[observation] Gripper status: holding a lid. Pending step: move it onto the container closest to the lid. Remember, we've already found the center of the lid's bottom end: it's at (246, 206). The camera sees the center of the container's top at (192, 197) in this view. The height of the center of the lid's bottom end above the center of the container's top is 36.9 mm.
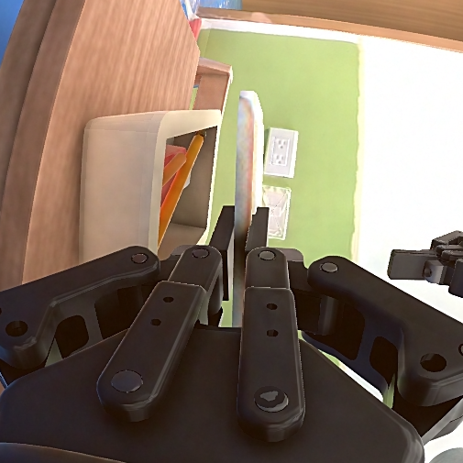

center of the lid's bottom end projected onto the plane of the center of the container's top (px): (185, 197)
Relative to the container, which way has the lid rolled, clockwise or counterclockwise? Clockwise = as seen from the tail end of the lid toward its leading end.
clockwise
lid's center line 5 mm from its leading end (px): (255, 206)
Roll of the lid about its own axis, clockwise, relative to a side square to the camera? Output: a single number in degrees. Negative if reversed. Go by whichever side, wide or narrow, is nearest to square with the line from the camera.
-11
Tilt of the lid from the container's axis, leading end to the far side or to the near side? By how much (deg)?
1° to the near side
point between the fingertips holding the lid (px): (246, 228)
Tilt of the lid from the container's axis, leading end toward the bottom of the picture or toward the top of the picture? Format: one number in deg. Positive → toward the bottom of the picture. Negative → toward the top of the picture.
+6
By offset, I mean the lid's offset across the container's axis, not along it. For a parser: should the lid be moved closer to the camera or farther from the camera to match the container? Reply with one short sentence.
It should be moved farther from the camera.
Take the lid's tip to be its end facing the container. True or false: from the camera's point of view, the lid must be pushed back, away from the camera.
True
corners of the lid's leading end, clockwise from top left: (238, 85), (255, 111), (250, 256), (231, 383)
